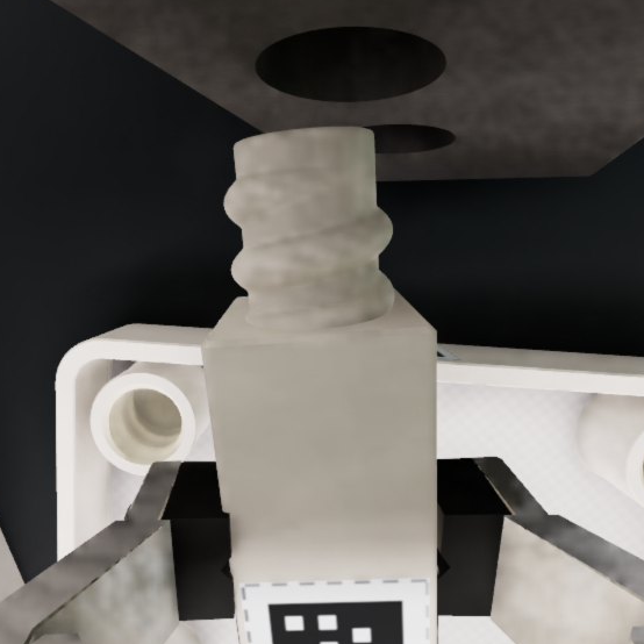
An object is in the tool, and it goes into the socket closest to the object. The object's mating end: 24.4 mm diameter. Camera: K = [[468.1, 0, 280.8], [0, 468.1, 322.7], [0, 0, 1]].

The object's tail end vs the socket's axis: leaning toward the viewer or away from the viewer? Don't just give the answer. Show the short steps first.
Leading end at (302, 138)
50 mm back along its center line: (324, 452)
If it were straight, that would be at (289, 469)
The difference has a component of 15.3 px away from the viewer
At about 2.63 px/mm, that's 15.3 / 2.63 = 5.8 mm
Its tail end leans asin(5.8 / 50) = 7° that way, so its leading end points toward the viewer
Final answer: Away

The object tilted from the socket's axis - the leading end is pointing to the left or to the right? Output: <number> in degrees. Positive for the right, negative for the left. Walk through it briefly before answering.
Leading end at (302, 138)
50 mm back along its center line: (324, 452)
If it were straight, that would be at (289, 469)
The difference has a component of 33.7 px to the right
At about 6.13 px/mm, that's 33.7 / 6.13 = 5.5 mm
Its tail end leans asin(5.5 / 50) = 6° that way, so its leading end points to the left
Final answer: -6

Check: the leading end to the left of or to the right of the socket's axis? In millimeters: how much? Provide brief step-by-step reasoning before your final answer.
Leading end at (302, 138), socket at (348, 71)
Gap along the axis ≈ 8.3 mm
Pushed straight in, it lands at (305, 76)
Its miss has a component of 42.7 px to the left
Scale that way ≈ 7.28 px/mm
Offset = 42.7 / 7.28 = 5.9 mm
Final answer: Left, 5.9 mm

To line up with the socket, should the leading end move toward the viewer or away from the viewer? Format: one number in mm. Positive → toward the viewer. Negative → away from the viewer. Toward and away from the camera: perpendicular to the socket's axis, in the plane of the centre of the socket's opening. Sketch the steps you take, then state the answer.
Leading end at (302, 138), socket at (348, 71)
Gap along the axis ≈ 8.3 mm
Pushed straight in, it lands at (305, 76)
Its miss has a component of 5.0 px away from the viewer
Scale that way ≈ 2.8 px/mm
Offset = 5.0 / 2.8 = 1.8 mm
Final answer: 1.8

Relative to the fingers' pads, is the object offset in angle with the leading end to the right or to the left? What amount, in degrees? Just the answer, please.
Left, 1°

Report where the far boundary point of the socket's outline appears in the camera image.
(343, 102)

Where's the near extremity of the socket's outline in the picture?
(355, 26)

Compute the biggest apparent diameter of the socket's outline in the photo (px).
191 px

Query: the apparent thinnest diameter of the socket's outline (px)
75 px

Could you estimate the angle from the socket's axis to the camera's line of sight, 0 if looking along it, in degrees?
70°

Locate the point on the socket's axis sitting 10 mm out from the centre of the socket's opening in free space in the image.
(344, 148)

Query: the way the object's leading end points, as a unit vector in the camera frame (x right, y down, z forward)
[-0.08, -0.97, -0.25]

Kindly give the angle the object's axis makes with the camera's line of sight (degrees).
83°

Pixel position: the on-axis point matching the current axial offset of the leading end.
(344, 135)
